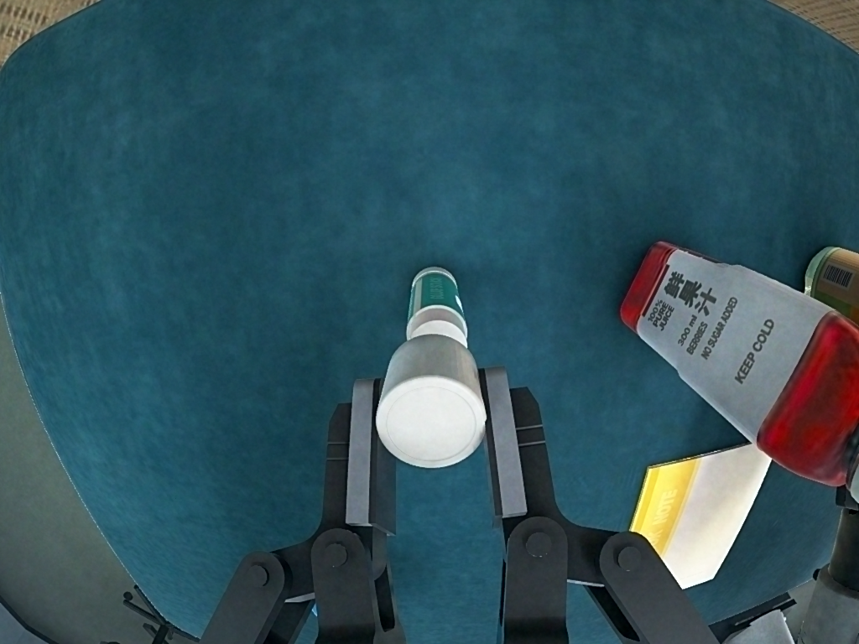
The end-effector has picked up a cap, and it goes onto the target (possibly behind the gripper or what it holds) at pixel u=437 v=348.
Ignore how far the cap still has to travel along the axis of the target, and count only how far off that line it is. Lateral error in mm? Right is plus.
-1.8 mm

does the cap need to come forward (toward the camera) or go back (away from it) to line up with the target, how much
back, 7.7 mm

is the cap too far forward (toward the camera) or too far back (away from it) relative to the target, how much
too far forward, 7.7 mm
